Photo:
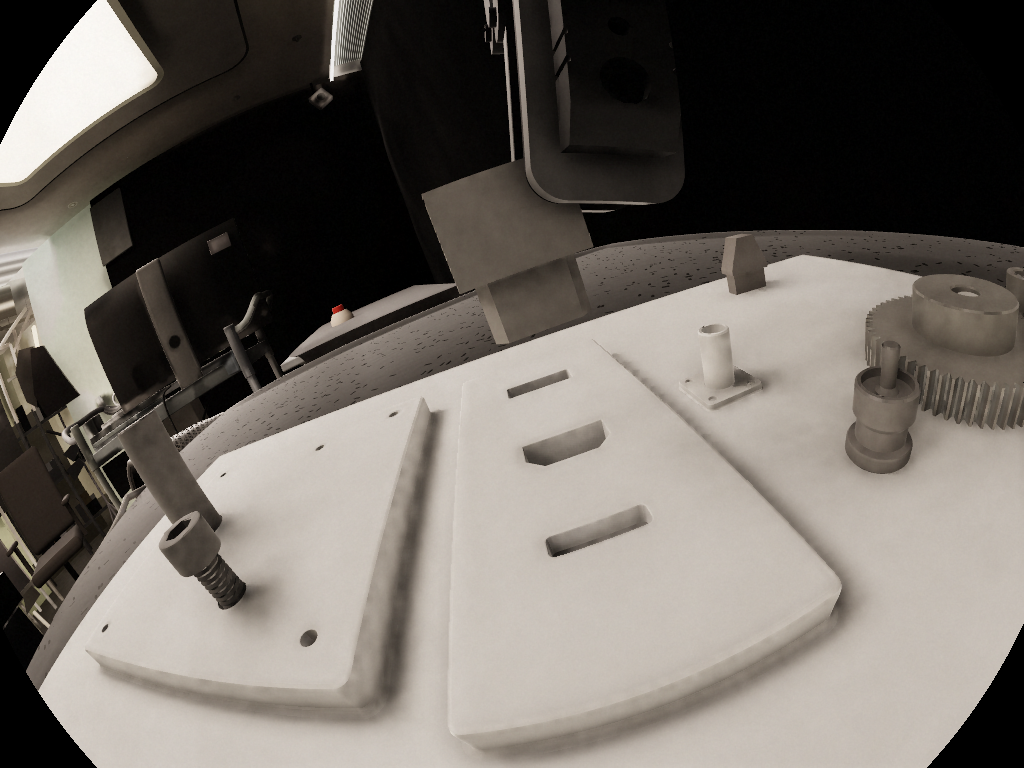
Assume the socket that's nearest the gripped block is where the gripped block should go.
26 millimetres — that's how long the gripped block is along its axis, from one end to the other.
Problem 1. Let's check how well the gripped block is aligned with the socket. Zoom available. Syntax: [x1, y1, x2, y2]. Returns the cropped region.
[380, 110, 870, 600]
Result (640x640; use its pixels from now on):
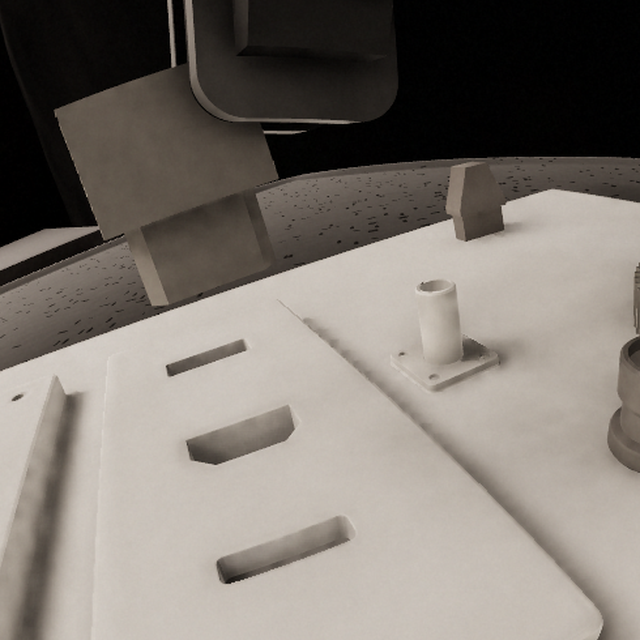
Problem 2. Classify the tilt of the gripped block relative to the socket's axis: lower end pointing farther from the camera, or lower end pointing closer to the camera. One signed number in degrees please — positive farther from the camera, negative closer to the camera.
0
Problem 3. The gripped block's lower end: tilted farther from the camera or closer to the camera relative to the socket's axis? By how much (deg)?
0 deg
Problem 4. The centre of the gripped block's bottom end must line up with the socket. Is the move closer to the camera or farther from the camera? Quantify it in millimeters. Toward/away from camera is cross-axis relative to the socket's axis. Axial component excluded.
7 mm farther
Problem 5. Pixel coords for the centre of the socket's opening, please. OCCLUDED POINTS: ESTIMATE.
[243, 436]
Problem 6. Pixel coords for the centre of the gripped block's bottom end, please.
[212, 279]
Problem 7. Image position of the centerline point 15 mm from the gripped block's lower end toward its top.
[172, 167]
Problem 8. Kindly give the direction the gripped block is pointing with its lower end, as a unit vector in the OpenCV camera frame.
[0.34, 0.87, 0.36]
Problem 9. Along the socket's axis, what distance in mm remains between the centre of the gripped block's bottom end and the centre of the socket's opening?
28 mm
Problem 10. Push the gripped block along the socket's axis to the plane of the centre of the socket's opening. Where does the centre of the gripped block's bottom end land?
[265, 455]
